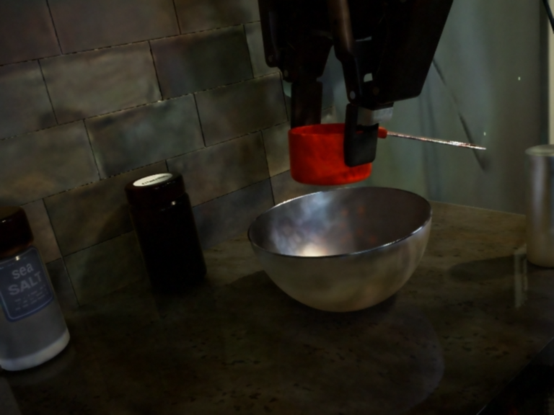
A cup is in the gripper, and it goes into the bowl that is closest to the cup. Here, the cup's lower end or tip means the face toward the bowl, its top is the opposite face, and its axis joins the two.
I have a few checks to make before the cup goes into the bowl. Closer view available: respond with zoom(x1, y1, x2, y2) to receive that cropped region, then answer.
zoom(130, 80, 420, 370)
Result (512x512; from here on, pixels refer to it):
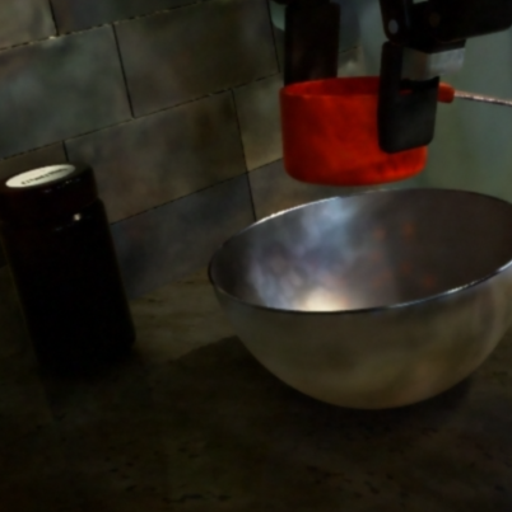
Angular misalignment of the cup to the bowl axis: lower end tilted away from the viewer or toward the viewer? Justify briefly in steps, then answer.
If it were straight, the cup would be seen about 74° from end-on
It's seen about 77° from end-on
Its top leans 77 - 74 = 3° away from the viewer, so its lower end points toward the viewer
Answer: toward
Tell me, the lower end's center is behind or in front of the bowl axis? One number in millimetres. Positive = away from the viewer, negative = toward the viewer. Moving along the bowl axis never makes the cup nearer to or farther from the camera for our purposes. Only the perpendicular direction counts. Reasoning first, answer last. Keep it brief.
Lower end at (355, 172), bowl at (365, 240)
Gap along the axis ≈ 27.4 mm
Pushed straight in, it lands at (365, 240)
Its miss has a component of 0.2 px toward the viewer
Scale that way ≈ 0.94 px/mm
Offset = 0.2 / 0.94 = 0.2 mm
Answer: -0.2
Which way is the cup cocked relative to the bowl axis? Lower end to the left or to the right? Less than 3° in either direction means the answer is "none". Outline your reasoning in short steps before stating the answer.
Lower end at (355, 172)
30 mm back along its center line: (352, 90)
If it were straight, that would be at (343, 92)
The difference has a component of 9.3 px to the right
At about 2.81 px/mm, that's 9.3 / 2.81 = 3.3 mm
Its top leans asin(3.3 / 30) = 6° that way, so its lower end points to the left
Answer: left
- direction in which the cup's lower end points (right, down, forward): [0.06, 0.96, 0.27]
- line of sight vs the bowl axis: 69°
